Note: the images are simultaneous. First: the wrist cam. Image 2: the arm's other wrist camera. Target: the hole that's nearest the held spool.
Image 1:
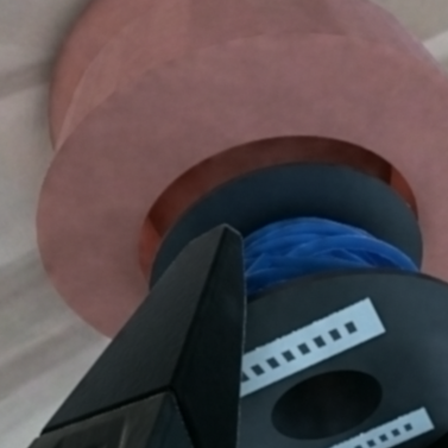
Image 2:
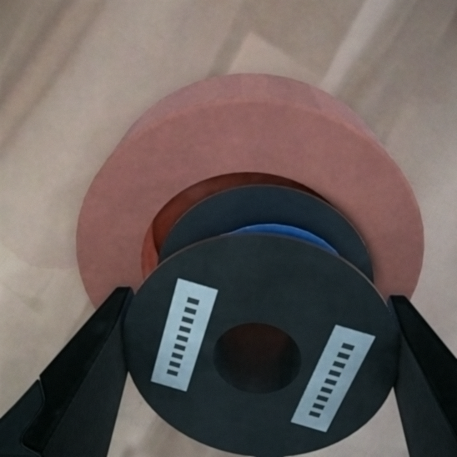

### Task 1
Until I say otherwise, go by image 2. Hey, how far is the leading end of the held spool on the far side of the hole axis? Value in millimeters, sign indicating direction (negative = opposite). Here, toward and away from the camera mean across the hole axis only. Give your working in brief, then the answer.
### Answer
Image 2: leading end at (262, 286), hole at (247, 270)
Image 1: leading end at (291, 280), hole at (283, 251)
Let g be the gap along the axis, d the offset away from image 2's camera, and s the offset to the right in image 2
s ≈ 4.9 mm
In image 2 it looks 5.0 mm out along the axis: 0.58 g + 0.82 d - 0.02 s = 5.0
In image 1 it looks 0.5 mm across the axis (right is positive): -0.84 d + 0.54 s = 0.5
Solving: g = 5.2 mm, d = 2.6 mm
=> 2.6

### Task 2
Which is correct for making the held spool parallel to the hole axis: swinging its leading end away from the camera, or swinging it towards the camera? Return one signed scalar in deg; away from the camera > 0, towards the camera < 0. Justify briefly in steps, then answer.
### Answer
If it were straight, the held spool would be seen about 37° from end-on
It's seen about 31° from end-on
Its back end leans 37 - 31 = 6° towards the camera, so its leading end points away from the camera
=> -6

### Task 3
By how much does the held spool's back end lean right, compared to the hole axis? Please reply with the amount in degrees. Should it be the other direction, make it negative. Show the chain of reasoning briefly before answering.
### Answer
Leading end at (262, 286)
30 mm back along its center line: (257, 343)
If it were straight, that would be at (265, 352)
The difference has a component of 7.5 px left
At about 3.67 px/mm, that's 7.5 / 3.67 = 2.0 mm
Its back end leans asin(2.0 / 30) = 4° that way, so its leading end points right
=> -4

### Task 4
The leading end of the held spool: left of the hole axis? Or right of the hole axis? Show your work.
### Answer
Leading end at (262, 286), hole at (247, 270)
Gap along the axis ≈ 5.3 mm
Pushed straight in, it lands at (261, 276)
Its miss has a component of 14.3 px right
Scale that way ≈ 2.94 px/mm
Offset = 14.3 / 2.94 = 4.9 mm
=> Right
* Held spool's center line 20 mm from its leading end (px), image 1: (309, 341)
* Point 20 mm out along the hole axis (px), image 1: (297, 315)
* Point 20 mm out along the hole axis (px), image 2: (247, 309)
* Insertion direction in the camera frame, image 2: [0.03, -0.50, 0.87]
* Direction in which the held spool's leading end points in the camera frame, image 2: [0.11, -0.41, 0.91]
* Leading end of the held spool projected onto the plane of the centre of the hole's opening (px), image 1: (288, 264)

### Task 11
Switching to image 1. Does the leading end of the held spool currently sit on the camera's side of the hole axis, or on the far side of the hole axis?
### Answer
Far side

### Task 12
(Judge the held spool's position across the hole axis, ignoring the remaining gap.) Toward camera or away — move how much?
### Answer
5.5 mm toward the camera.
